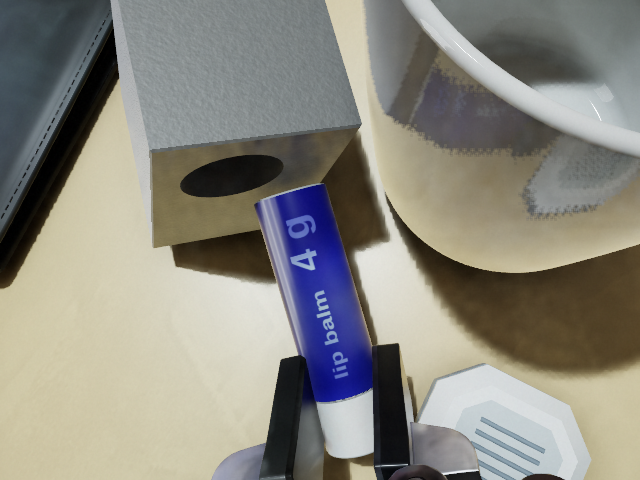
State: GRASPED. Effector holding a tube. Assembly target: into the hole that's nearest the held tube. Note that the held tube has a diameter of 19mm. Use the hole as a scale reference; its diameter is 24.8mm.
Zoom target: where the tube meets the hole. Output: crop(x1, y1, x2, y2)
crop(100, 110, 470, 480)
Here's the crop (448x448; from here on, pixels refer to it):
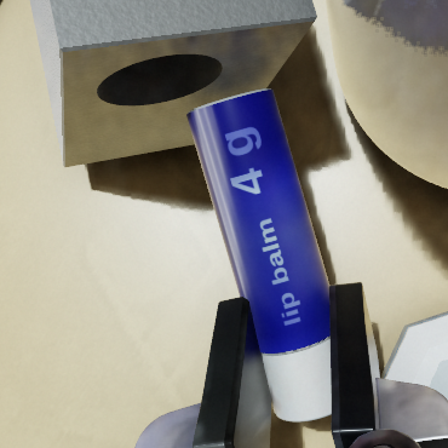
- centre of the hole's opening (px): x=160, y=81
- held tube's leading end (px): x=229, y=100
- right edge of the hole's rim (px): x=222, y=67
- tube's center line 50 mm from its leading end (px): x=295, y=325
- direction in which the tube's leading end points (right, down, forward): [-0.28, -0.96, -0.03]
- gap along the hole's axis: 4 mm
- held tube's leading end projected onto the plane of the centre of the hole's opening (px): x=224, y=82
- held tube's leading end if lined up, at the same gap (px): x=165, y=100
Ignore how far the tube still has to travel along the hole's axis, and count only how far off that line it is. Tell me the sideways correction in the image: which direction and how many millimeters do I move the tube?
Left, 13 mm
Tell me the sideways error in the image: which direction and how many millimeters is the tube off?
Right, 13 mm
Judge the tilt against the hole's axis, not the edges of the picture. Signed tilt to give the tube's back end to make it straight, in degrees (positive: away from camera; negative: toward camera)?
-14°
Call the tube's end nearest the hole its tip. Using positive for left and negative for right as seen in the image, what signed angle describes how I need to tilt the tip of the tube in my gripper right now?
-2°
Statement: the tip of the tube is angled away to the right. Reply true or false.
false
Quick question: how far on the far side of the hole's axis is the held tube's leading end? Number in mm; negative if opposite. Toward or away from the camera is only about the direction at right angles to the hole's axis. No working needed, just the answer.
10
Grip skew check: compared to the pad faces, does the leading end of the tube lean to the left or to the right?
left
